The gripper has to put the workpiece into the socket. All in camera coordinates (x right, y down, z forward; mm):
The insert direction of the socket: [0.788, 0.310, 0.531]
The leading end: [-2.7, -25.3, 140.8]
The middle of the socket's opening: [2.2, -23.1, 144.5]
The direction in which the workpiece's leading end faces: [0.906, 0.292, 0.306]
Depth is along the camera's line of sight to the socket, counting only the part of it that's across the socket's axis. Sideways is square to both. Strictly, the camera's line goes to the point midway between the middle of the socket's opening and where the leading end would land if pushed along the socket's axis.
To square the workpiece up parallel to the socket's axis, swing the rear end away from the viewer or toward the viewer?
Toward

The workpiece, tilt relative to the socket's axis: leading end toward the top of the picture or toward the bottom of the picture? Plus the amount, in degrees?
6 degrees up

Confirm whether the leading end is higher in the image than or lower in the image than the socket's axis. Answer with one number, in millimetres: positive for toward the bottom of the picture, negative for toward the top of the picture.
-0.3
